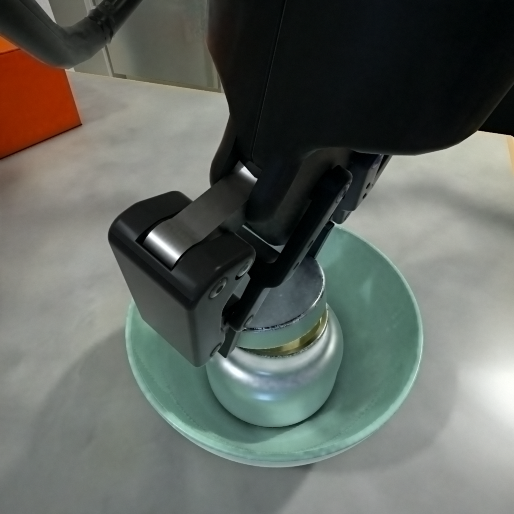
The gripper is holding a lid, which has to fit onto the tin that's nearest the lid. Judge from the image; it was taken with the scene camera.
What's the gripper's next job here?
Tilt the lid's top 8° to the right and 6° toward the viewer, pivoting on its lower end. Move the lid 5 mm to the right and 1 mm toward the viewer. Then push it straight on.
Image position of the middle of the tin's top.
[273, 308]
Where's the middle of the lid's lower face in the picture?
[264, 299]
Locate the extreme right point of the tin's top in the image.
[329, 310]
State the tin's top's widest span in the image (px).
111 px
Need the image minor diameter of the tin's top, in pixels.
90 px
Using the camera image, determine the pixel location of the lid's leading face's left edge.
[205, 303]
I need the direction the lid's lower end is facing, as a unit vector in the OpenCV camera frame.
[0.14, 0.76, 0.63]
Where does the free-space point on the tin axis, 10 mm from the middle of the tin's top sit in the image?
[273, 296]
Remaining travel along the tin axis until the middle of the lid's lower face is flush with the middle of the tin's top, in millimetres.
6 mm
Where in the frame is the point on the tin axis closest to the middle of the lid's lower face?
[273, 301]
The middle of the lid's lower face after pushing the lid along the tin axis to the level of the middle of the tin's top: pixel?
[264, 305]
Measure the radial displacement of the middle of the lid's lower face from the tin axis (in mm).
5 mm
